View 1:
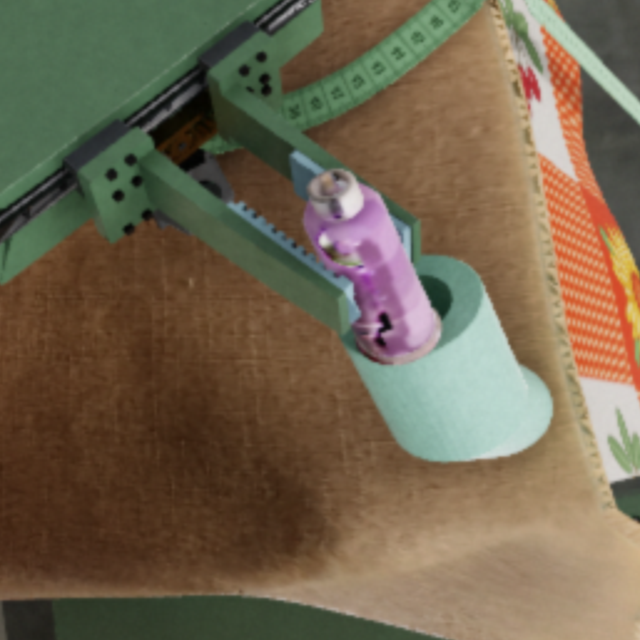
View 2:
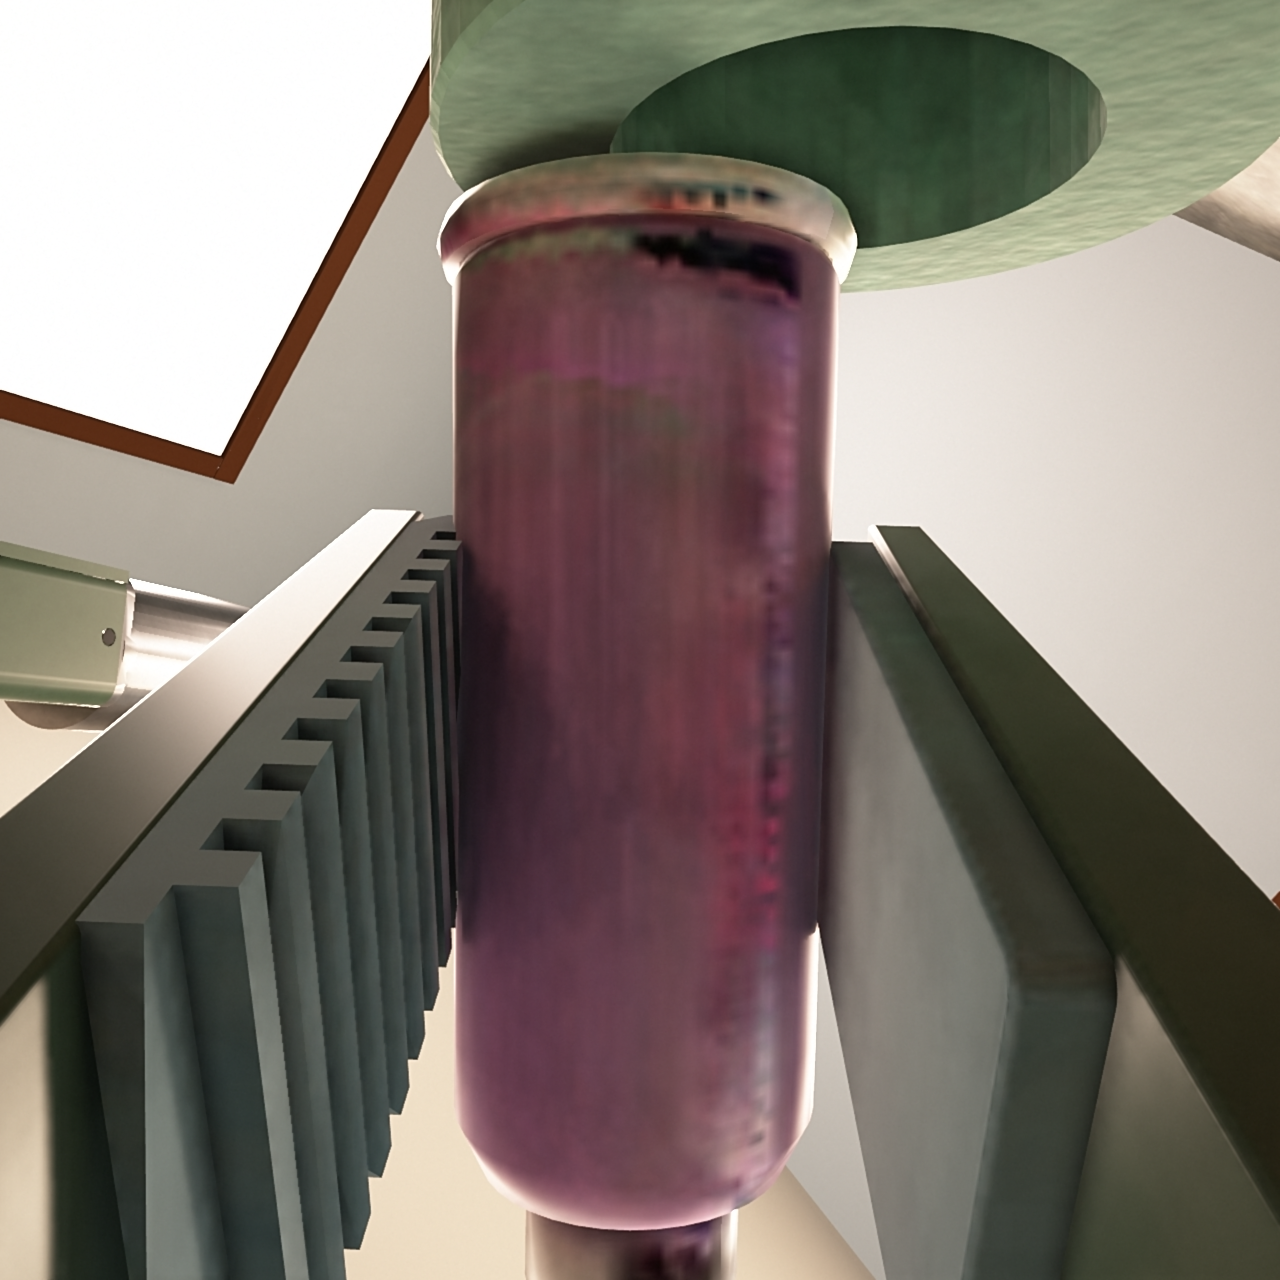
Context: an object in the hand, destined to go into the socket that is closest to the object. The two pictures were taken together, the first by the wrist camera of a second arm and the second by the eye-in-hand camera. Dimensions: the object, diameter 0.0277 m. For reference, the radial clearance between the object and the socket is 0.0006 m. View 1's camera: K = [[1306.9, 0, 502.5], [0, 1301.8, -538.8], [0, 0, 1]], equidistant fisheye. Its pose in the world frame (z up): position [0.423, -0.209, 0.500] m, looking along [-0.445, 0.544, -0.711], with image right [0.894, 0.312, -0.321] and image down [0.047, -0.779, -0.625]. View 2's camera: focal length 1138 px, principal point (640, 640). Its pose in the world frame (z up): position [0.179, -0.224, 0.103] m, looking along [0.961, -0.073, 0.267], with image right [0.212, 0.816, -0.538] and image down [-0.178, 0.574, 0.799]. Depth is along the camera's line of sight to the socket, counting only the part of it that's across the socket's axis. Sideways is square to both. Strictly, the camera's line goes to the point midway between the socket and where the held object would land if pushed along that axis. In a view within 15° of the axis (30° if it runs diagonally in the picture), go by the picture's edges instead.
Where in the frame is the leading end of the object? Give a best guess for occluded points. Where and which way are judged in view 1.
(399, 334)
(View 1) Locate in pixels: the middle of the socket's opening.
(408, 305)
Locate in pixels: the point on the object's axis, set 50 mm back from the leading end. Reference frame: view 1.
(354, 229)
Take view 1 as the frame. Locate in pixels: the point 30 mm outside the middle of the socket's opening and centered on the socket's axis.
(379, 243)
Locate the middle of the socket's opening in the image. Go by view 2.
(848, 162)
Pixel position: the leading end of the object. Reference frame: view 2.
(646, 233)
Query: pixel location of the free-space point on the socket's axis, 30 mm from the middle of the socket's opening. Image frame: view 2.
(848, 665)
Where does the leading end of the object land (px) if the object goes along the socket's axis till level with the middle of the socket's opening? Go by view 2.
(646, 212)
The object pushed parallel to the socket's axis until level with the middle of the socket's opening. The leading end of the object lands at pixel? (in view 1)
(400, 337)
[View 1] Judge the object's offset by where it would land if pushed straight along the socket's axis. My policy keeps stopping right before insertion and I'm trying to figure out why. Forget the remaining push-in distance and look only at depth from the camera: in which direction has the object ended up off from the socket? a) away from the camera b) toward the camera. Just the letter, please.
b
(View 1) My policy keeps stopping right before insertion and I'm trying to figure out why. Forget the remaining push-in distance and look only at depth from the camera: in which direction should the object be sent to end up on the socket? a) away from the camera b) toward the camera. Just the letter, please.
a
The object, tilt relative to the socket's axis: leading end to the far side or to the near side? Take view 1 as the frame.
far side
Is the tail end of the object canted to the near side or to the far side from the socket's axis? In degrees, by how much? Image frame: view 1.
near side, 2°
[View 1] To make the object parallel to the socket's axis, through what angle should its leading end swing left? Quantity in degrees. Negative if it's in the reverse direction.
-2
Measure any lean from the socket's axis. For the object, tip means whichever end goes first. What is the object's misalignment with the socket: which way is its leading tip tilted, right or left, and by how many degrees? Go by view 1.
Left, 2 degrees
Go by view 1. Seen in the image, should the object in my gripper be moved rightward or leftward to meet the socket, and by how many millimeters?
Rightward, 6.7 mm
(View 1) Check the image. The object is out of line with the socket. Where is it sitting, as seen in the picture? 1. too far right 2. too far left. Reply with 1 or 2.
2
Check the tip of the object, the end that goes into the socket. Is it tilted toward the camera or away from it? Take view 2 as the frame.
Toward the camera
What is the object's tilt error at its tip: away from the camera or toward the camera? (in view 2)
The tip is off by 3° toward the camera.
